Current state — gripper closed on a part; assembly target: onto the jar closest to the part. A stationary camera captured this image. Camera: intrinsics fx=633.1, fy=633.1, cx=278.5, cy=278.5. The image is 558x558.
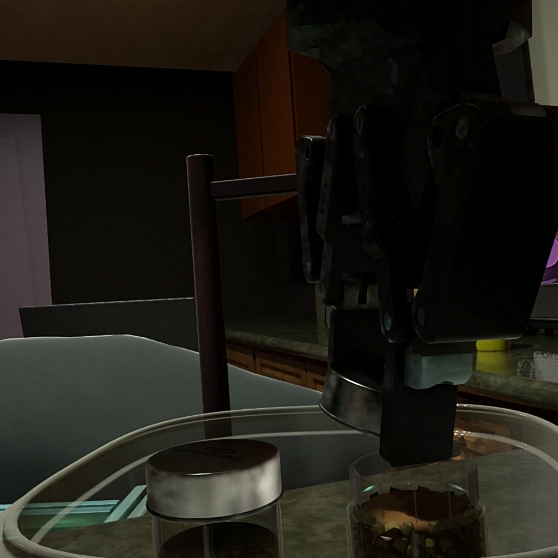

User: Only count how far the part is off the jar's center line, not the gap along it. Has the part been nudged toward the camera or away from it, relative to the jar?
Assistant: Away from it
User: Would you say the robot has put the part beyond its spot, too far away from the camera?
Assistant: Yes
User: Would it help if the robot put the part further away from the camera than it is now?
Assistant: No
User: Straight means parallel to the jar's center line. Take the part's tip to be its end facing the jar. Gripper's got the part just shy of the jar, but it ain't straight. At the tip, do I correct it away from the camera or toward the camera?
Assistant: Toward
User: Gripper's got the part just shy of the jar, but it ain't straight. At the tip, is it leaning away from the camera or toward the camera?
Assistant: Away
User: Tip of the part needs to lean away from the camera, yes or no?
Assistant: No
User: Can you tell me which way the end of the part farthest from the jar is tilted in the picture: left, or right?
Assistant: Right
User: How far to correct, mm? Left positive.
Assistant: -8.2 mm
